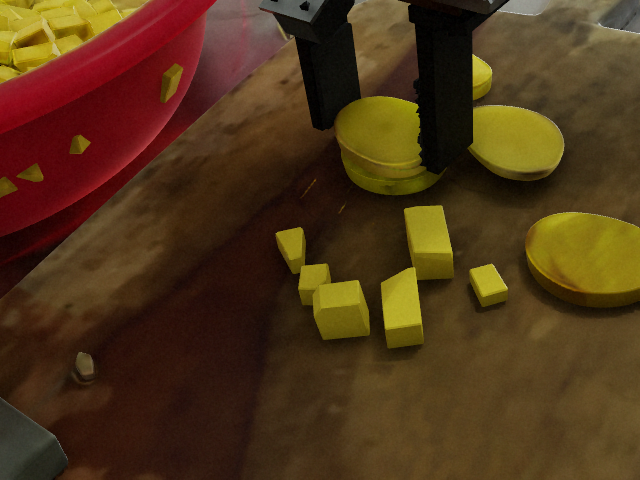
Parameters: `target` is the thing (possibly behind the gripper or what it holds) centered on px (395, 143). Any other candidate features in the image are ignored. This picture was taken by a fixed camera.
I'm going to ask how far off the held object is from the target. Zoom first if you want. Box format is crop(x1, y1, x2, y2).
crop(260, 10, 510, 260)
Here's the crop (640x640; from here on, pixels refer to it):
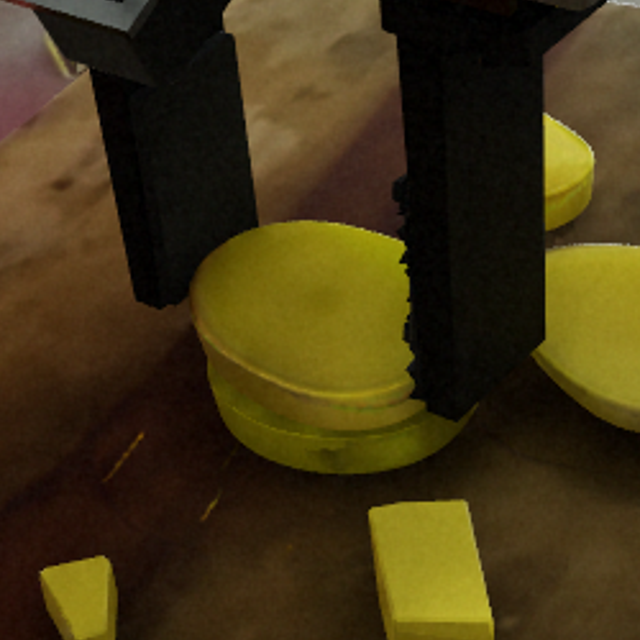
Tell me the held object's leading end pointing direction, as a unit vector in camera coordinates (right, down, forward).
[0.19, 0.68, 0.71]
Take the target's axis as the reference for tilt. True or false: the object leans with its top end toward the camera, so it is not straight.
True
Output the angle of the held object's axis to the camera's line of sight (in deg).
50°
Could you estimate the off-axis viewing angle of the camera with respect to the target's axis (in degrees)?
53°
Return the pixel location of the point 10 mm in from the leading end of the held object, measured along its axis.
(321, 302)
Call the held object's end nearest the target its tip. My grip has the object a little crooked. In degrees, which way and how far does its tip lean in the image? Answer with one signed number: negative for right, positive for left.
-2°
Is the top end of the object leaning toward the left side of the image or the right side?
Left side
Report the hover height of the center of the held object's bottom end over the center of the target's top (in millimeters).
3 mm
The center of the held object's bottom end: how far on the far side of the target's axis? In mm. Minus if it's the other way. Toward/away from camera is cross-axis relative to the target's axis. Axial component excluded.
-4
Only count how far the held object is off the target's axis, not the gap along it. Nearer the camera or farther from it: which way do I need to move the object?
Farther from it.
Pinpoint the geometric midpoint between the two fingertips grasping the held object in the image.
(334, 315)
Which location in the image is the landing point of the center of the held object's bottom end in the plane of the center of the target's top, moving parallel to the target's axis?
(330, 356)
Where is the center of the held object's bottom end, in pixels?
(328, 343)
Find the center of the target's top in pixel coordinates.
(346, 341)
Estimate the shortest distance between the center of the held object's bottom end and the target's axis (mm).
5 mm
